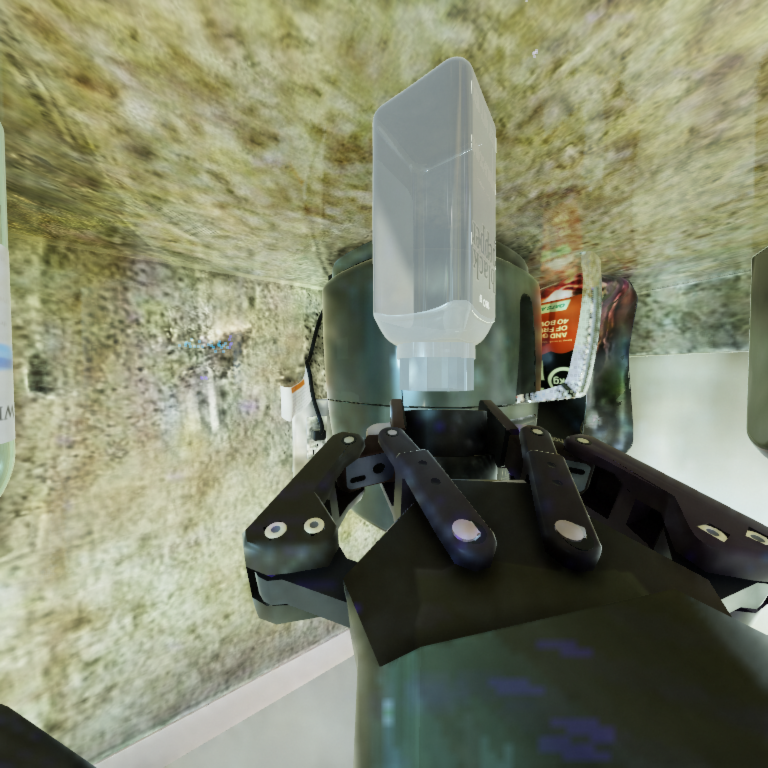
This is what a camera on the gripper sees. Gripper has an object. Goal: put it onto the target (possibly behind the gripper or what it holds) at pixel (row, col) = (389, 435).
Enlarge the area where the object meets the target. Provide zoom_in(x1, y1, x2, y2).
zoom_in(320, 310, 490, 480)
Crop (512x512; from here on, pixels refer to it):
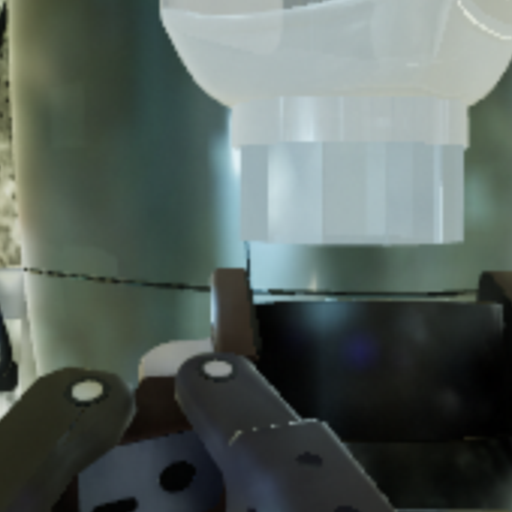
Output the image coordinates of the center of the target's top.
(347, 239)
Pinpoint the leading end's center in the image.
(369, 304)
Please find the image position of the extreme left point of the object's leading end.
(245, 305)
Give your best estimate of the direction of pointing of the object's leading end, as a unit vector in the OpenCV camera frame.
[0.00, -0.99, 0.15]
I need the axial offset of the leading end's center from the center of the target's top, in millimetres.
12.1 mm
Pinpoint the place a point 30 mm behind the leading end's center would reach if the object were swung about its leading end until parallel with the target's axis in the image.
(368, 463)
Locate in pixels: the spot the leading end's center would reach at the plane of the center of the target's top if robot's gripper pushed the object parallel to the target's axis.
(369, 239)
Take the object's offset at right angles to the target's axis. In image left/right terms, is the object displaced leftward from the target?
No
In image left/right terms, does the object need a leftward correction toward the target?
Yes
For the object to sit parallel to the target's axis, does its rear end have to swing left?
yes
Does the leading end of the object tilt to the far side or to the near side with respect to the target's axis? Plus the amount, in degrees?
far side, 10 degrees
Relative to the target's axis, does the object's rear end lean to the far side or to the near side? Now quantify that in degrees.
near side, 10 degrees
